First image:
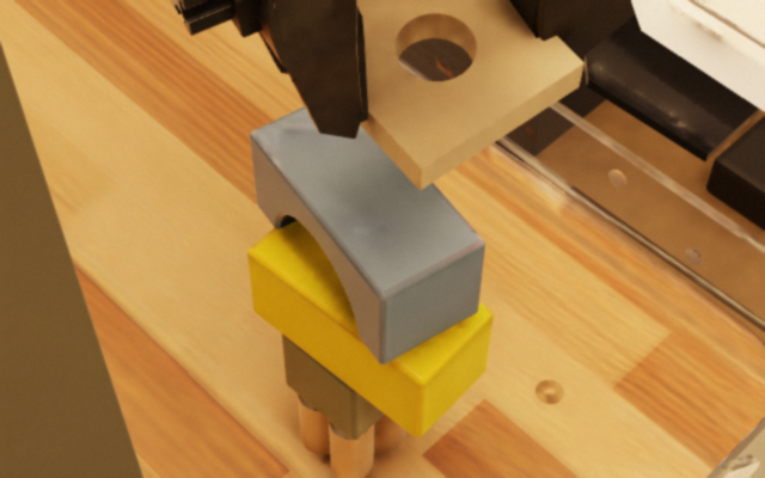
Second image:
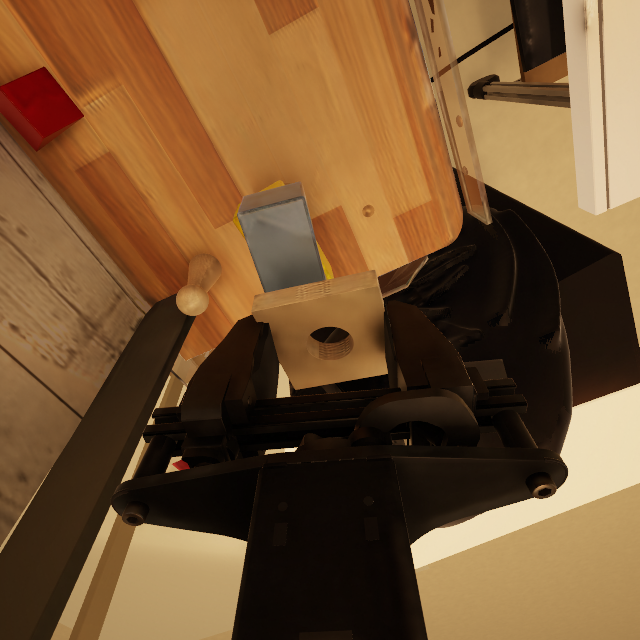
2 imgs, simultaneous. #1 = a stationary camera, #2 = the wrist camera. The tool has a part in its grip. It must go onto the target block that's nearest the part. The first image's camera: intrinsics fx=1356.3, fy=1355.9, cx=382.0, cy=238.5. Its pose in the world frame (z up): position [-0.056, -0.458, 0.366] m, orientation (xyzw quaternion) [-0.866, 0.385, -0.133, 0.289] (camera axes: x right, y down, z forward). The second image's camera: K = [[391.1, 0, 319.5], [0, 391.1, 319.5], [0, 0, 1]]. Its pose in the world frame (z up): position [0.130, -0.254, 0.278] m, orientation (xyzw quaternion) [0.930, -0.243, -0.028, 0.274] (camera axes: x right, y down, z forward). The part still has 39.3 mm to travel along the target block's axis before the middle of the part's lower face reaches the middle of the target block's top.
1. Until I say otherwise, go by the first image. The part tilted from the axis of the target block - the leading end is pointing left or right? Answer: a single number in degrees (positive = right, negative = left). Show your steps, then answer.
Leading end at (435, 70)
10 mm back along its center line: (437, 43)
If it were straight, that would be at (437, 36)
The difference has a component of 0.7 px left
At about 4.8 px/mm, that's 0.7 / 4.8 = 0.1 mm
Its back end leans asin(0.1 / 10) = 1° that way, so its leading end points right
Answer: 1
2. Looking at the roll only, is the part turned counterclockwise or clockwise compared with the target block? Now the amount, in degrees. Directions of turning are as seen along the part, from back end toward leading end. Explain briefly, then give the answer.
Across its leading end, its midline runs from (356, 123) to (512, 19)
Matched to the target block, that would run from (352, 117) to (516, 24)
So it's rolled about 4° counterclockwise
Answer: counterclockwise, 4 degrees
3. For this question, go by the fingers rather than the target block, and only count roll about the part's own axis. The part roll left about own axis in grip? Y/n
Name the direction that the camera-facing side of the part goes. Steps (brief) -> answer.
Across its leading end, its midline runs from (356, 123) to (512, 19)
Square in the fingers, that would run from (346, 109) to (522, 31)
So it's rolled about 10° right
Answer: no
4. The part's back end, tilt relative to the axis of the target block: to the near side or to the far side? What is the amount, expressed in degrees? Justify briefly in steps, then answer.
If it were straight, the part would be seen about 44° from end-on
It's seen about 33° from end-on
Its back end leans 44 - 33 = 11° to the near side, so its leading end points to the far side
Answer: near side, 11 degrees
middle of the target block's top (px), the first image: (363, 184)
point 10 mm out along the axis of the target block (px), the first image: (363, 156)
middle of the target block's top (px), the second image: (289, 269)
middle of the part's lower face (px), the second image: (330, 326)
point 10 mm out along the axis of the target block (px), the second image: (290, 279)
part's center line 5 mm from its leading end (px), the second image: (330, 335)
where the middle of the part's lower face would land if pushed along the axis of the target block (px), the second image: (321, 280)
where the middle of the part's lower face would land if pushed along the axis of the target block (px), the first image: (429, 186)
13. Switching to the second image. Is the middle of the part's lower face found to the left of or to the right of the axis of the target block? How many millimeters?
right, 13.9 mm
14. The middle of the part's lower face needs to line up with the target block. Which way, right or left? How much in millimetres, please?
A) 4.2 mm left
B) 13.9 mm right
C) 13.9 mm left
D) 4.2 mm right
C
